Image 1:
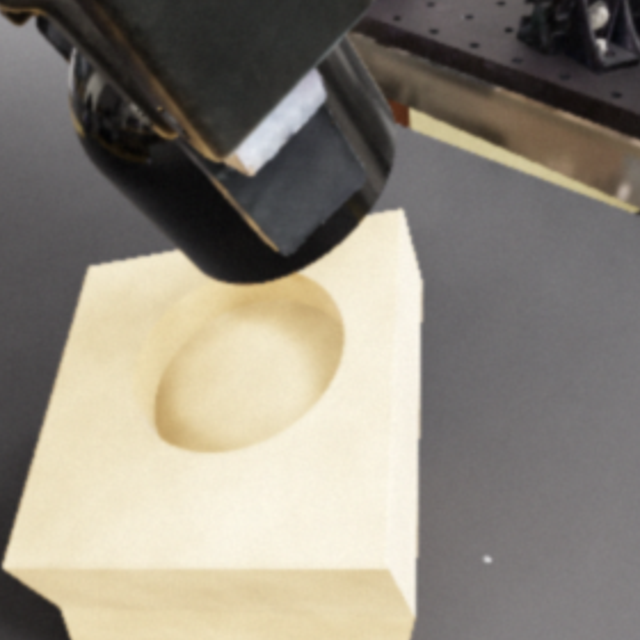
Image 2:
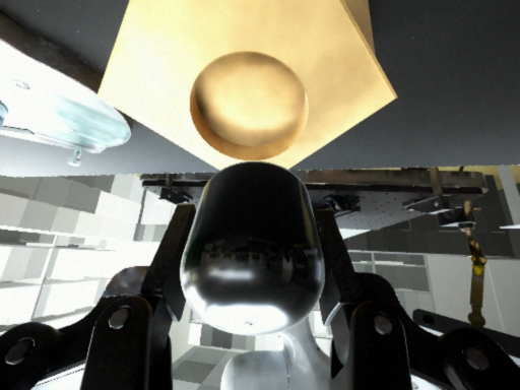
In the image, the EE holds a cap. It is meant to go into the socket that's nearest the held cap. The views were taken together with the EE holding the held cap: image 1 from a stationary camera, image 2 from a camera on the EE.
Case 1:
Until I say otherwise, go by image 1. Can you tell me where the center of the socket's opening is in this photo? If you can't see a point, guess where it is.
[233, 355]

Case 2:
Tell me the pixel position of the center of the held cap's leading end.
[280, 178]

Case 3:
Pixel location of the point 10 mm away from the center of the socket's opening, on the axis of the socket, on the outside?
[218, 330]

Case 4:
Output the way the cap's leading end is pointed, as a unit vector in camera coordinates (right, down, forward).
[0.56, 0.36, 0.74]

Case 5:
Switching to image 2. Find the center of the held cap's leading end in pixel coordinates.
[255, 207]

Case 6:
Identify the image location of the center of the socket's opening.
[249, 117]

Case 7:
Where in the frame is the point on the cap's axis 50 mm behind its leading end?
[251, 315]

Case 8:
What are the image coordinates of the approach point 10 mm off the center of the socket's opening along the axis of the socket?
[248, 130]

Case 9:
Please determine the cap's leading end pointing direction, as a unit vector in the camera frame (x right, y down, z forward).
[0.01, -0.64, 0.77]

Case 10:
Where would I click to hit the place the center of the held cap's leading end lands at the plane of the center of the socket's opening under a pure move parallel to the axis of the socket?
[257, 163]

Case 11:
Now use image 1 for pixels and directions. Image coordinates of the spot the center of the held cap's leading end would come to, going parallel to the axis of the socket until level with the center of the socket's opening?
[317, 271]

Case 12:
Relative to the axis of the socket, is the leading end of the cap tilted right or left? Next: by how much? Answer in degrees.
right, 12°

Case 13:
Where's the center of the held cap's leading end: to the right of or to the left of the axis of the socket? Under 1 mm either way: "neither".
right

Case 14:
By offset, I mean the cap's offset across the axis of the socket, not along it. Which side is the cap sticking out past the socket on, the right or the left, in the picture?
right

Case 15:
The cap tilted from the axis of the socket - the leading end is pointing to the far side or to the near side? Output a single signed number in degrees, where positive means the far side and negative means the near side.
+4

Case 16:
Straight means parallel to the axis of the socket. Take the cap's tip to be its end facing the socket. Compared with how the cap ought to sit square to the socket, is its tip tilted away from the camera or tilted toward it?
Away from the camera

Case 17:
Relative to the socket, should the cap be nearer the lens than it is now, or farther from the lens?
Nearer

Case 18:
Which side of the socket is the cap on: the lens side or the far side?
the far side

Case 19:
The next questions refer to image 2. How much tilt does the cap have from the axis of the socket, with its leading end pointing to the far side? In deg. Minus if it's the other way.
+13
